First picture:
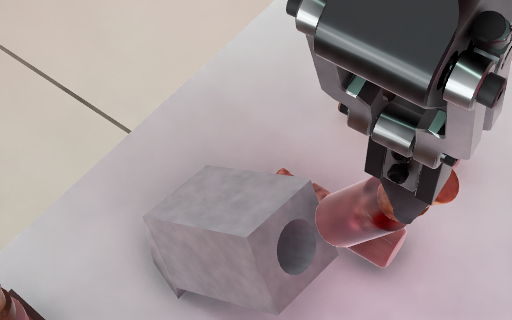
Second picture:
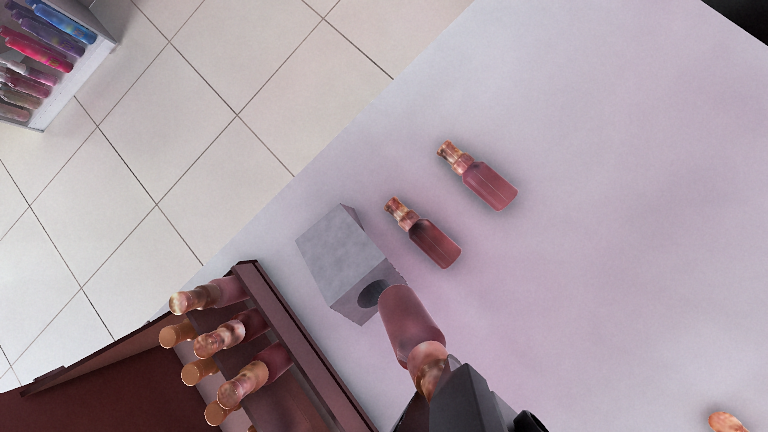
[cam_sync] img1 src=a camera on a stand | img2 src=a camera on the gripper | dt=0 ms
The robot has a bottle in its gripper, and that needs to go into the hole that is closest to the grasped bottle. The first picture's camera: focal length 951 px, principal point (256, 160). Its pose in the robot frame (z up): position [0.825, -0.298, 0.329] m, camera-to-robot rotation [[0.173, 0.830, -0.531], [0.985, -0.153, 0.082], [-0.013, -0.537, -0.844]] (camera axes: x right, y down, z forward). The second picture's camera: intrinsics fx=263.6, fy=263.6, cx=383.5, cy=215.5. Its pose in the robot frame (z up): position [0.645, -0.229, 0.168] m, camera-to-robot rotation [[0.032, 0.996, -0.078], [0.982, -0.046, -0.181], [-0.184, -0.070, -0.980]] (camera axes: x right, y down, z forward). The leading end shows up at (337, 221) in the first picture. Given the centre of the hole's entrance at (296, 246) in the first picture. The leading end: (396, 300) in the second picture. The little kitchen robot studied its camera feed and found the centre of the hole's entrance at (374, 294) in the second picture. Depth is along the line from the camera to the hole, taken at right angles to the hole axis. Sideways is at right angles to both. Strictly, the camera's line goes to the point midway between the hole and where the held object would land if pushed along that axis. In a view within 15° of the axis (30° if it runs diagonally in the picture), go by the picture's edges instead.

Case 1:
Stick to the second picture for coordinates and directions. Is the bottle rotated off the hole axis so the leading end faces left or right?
right
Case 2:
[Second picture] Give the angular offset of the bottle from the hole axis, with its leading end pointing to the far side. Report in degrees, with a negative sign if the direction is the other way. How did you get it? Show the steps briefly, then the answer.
If it were straight, the bottle would be seen about 61° from end-on
It's seen about 36° from end-on
Its back end leans 61 - 36 = 25° to the near side, so its leading end points to the far side
So: 25
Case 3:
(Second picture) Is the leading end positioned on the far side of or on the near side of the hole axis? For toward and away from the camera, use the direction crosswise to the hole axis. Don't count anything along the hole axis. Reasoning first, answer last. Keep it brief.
The second picture: leading end at (396, 300), hole at (374, 294)
The first picture: leading end at (337, 221), hole at (296, 246)
Let g be the gap along the axis, d the offset away from the second picture's camera, and s the offset to the right in the second picture
s ≈ 6.8 mm
In the second picture it looks 8.5 mm out along the axis: 0.84 g + 0.54 d - 0.01 s = 8.5
In the first picture it looks -11.3 mm across the axis (down is positive): 0.79 d - 0.61 s = -11.3
Solving: g = 16.0 mm, d = -9.1 mm
So: near side
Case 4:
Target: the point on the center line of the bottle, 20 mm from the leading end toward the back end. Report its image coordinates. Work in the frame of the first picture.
(368, 208)
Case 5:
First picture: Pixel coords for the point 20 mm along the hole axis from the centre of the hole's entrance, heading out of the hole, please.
(339, 255)
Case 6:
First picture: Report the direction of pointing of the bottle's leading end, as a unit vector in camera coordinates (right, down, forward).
[-0.43, 0.26, 0.87]
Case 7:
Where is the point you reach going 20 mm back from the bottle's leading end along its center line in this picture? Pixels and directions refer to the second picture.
(410, 328)
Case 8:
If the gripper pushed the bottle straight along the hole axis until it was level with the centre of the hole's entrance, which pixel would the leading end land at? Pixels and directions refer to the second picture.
(378, 278)
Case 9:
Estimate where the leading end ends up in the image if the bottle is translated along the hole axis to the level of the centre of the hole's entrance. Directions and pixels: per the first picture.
(302, 215)
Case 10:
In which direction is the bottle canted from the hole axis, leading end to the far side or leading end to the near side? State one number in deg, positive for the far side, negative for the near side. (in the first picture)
21
